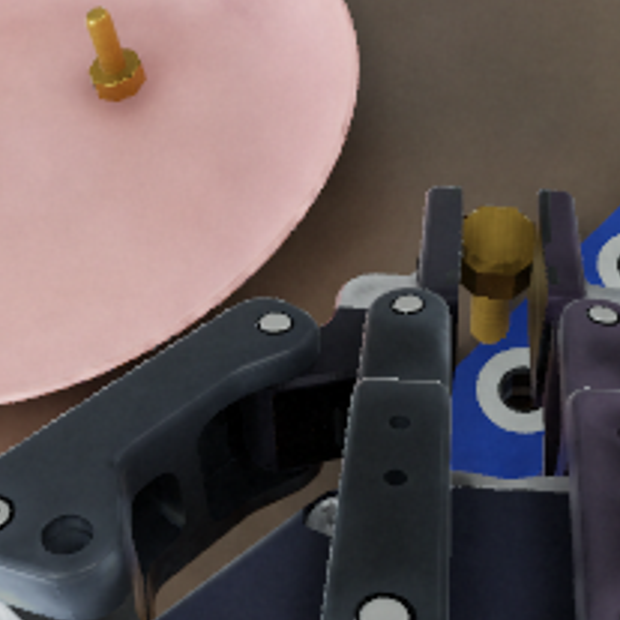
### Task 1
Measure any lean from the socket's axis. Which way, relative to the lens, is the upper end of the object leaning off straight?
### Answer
Away from the lens

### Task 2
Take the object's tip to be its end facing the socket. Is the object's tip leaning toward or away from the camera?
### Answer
It's leaning toward the camera.

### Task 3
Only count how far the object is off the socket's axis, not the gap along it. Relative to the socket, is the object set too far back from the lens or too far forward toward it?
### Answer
Too far back from the lens, 2.4 mm.

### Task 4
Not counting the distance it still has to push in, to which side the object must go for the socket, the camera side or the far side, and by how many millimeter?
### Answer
To the camera side, 2.4 mm.

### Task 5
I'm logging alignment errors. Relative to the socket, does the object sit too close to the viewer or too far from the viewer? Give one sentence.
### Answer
It sits too far from the viewer.

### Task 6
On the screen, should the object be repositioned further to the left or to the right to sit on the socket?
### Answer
It should be repositioned further to the right.
